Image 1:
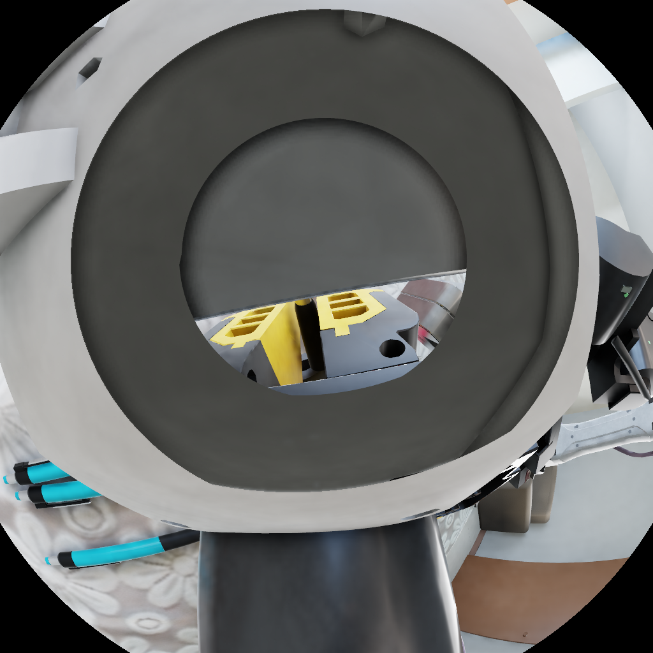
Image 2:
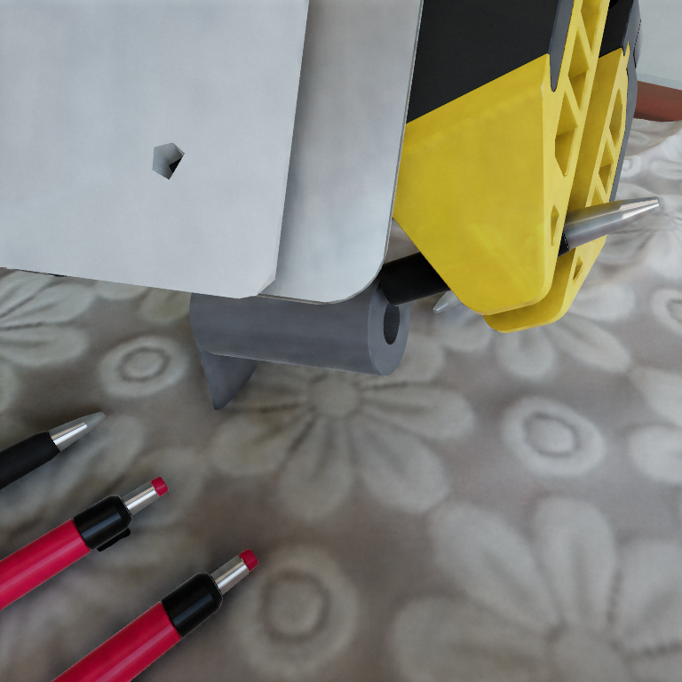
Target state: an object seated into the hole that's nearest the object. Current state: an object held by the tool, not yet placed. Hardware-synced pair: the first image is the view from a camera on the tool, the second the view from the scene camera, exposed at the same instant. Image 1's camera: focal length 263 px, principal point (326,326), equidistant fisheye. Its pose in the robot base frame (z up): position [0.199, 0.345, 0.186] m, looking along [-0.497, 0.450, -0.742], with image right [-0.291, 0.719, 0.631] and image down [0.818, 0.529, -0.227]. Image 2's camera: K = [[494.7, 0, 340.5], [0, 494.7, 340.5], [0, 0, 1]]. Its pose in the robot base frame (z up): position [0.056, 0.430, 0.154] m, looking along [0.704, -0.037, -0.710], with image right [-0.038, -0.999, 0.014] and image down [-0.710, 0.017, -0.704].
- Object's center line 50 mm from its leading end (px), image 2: (625,212)
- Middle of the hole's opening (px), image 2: (392,322)
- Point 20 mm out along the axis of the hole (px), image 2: (470,328)
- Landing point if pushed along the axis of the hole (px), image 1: (320,366)
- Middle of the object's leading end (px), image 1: (319,363)
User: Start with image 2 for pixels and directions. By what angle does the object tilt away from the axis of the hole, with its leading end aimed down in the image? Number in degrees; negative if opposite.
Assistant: 17
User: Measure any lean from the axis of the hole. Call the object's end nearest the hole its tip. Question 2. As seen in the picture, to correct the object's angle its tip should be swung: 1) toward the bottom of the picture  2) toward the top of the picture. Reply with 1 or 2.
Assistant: 2
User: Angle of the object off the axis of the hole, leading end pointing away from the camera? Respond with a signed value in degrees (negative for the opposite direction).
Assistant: 6
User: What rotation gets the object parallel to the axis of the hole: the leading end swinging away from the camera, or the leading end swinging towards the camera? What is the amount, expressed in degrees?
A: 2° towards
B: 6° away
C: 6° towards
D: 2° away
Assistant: C
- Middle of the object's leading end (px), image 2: (391,284)
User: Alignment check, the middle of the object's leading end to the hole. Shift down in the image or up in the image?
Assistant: Down
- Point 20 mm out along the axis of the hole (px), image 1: (289,334)
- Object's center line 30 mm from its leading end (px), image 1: (307,318)
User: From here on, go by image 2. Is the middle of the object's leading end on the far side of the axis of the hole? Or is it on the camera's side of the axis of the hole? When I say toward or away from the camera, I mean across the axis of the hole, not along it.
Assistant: Camera's side
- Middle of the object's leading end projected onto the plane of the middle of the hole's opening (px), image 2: (382,284)
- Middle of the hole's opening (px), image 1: (304,365)
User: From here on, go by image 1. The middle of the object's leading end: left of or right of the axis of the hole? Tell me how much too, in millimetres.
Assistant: Right, 7.8 mm
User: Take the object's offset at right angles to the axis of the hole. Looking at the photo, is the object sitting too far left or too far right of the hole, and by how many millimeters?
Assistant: Too far right, 7.8 mm
